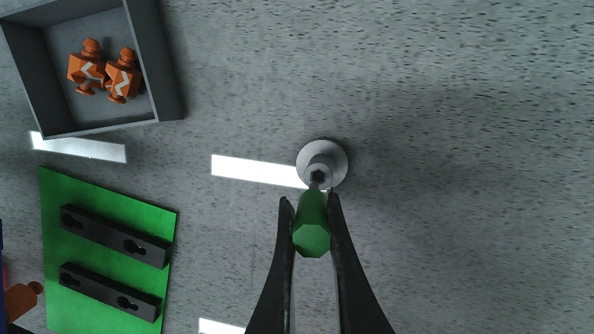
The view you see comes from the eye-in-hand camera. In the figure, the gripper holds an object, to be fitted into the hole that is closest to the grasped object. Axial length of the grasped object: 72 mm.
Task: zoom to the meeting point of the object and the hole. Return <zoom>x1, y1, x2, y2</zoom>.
<zoom>270, 120, 370, 220</zoom>
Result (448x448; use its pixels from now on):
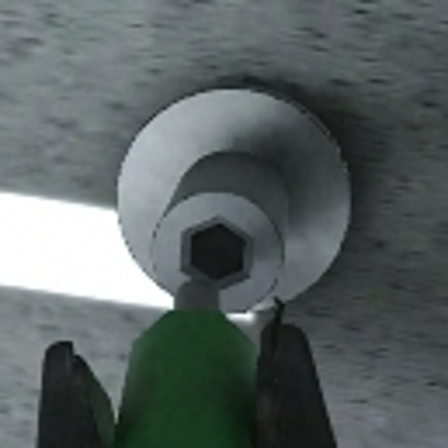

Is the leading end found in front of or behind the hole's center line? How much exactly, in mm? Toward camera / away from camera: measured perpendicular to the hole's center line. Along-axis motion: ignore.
behind, 2 mm

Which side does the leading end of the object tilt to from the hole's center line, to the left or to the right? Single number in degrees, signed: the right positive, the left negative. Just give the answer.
-5

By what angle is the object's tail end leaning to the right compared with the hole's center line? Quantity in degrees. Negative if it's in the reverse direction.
5
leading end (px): [198, 285]
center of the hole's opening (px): [216, 254]
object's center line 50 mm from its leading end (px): [191, 433]
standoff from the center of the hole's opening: 11 mm
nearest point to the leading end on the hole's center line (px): [210, 275]
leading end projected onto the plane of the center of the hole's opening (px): [204, 263]
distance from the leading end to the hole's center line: 3 mm
